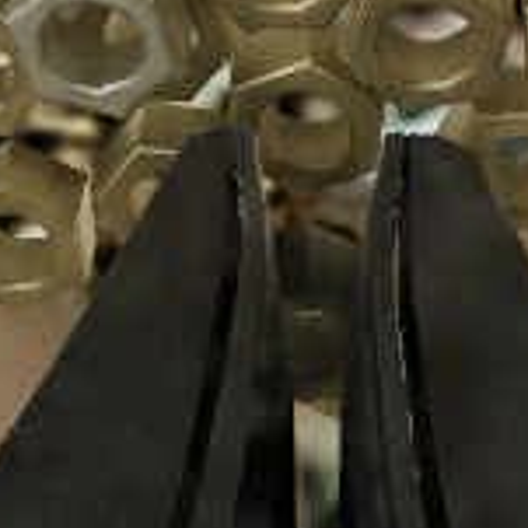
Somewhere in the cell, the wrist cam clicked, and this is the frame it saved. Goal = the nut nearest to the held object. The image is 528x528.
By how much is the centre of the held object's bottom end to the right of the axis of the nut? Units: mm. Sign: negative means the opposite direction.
+0.8
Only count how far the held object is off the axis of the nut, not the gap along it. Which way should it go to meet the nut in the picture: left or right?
Left
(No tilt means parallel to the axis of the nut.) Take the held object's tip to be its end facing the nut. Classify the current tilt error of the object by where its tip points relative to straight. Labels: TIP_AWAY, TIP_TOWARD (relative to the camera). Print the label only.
TIP_TOWARD
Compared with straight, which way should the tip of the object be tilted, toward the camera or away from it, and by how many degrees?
Away from the camera, 7°
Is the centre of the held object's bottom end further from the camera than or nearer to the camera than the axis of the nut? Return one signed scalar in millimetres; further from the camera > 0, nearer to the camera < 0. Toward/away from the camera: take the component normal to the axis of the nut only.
+4.3
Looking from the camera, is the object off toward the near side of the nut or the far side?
Far side
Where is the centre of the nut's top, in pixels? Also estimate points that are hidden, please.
(304, 132)
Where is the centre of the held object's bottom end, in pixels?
(308, 280)
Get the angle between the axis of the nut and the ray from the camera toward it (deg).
42
